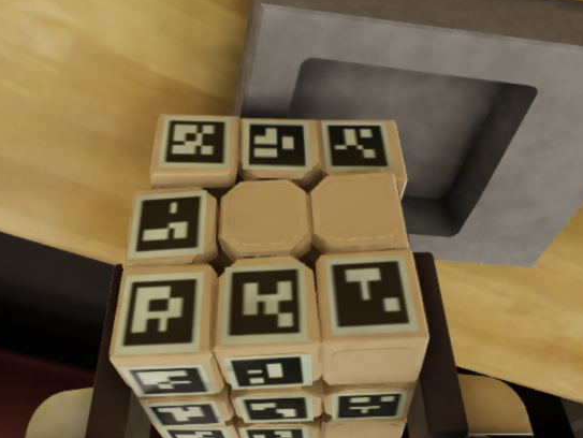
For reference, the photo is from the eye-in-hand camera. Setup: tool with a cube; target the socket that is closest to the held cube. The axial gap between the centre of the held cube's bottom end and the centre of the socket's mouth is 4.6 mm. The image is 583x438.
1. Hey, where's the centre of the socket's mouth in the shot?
(390, 160)
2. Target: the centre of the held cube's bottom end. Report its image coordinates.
(274, 188)
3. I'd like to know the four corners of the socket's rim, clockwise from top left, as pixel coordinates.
(302, 56), (548, 86), (455, 237), (260, 221)
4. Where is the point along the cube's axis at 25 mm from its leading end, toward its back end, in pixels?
(277, 271)
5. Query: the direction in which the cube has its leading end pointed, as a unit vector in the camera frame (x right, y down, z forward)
[-0.02, -0.73, 0.69]
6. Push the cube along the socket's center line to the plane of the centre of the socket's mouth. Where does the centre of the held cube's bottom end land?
(274, 175)
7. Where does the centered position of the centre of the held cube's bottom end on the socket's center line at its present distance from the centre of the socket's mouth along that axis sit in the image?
(393, 173)
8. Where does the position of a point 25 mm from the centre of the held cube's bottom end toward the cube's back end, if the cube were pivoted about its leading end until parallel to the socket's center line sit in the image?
(278, 267)
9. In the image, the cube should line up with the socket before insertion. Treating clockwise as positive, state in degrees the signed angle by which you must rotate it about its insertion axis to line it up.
+7°
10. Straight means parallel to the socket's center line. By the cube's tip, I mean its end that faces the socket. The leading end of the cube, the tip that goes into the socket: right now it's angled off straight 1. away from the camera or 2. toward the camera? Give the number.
2
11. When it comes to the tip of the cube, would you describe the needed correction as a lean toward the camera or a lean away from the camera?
Away
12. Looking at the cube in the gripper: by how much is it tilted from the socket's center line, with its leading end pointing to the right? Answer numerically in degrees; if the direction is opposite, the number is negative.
1
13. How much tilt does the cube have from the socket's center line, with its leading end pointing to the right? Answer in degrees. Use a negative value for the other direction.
1
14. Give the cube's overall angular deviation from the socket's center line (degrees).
4°
